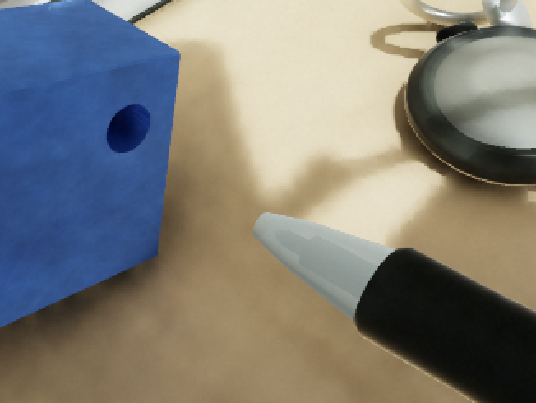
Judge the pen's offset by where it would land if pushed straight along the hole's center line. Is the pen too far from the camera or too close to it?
Too close to the camera, by 2 mm.

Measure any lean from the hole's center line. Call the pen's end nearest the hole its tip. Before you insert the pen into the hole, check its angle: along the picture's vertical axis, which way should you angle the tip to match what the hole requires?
Up

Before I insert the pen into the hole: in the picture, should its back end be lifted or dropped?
Dropped
